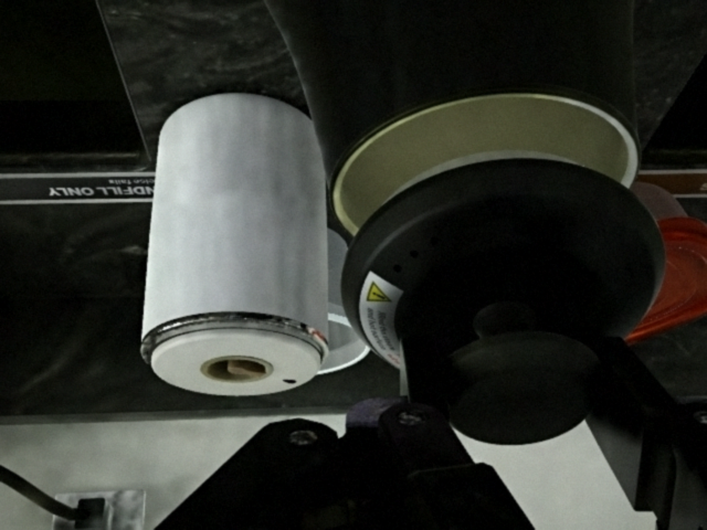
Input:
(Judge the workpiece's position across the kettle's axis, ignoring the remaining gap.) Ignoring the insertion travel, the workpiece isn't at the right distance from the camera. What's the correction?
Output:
Bring it closer to the camera.

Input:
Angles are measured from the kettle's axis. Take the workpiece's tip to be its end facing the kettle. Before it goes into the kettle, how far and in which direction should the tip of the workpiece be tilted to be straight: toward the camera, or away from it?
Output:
16° toward the camera

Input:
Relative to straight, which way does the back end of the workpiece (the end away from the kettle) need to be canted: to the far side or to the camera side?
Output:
Far side

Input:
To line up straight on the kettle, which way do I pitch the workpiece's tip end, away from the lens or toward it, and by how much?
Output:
Toward the lens, 16°
